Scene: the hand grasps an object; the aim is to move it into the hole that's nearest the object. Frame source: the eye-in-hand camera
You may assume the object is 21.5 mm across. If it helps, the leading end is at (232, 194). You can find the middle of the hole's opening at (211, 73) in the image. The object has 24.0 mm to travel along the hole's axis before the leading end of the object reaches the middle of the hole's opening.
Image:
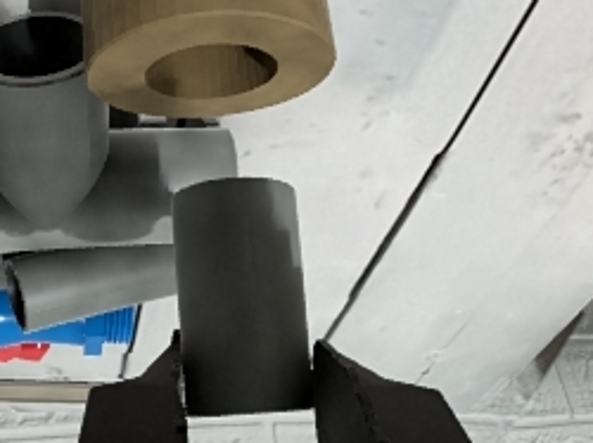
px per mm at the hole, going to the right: 5.6
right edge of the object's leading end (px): (295, 190)
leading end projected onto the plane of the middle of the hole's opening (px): (220, 70)
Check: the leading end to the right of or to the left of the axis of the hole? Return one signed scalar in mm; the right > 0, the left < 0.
2
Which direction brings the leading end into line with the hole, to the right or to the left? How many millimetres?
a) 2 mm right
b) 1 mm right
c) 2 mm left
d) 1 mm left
c
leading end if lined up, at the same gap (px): (223, 196)
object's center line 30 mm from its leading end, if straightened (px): (248, 366)
